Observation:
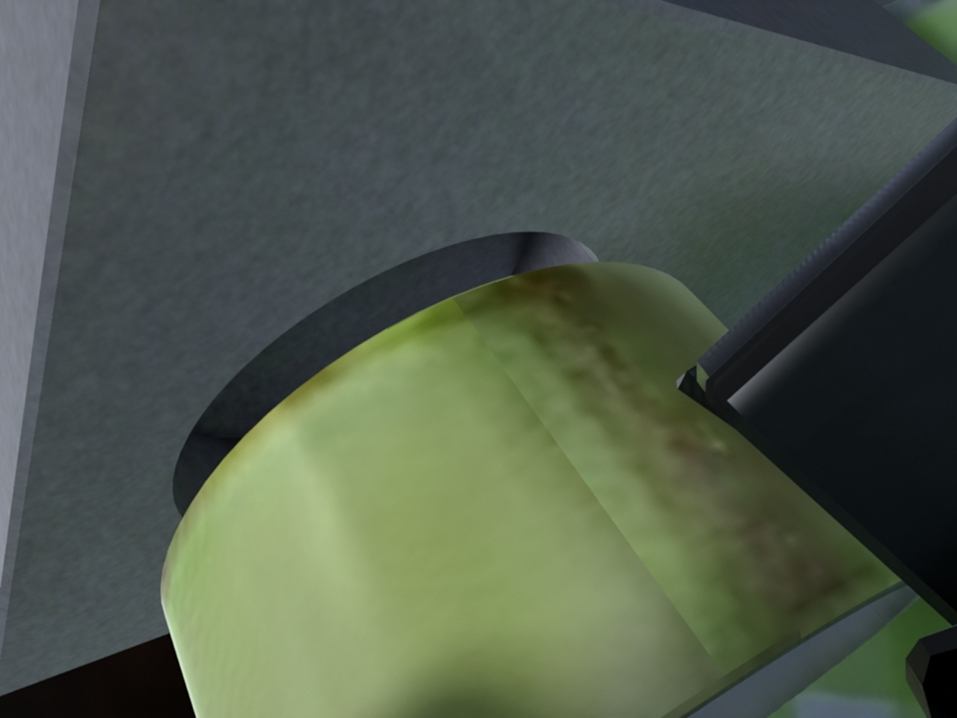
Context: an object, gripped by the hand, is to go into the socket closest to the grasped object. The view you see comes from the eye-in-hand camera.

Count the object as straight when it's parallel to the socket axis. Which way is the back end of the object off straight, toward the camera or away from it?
Toward the camera, by 8°.
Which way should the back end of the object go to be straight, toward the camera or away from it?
Away from the camera, by 8°.
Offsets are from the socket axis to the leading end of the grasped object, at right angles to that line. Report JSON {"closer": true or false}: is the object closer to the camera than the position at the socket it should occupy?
{"closer": true}
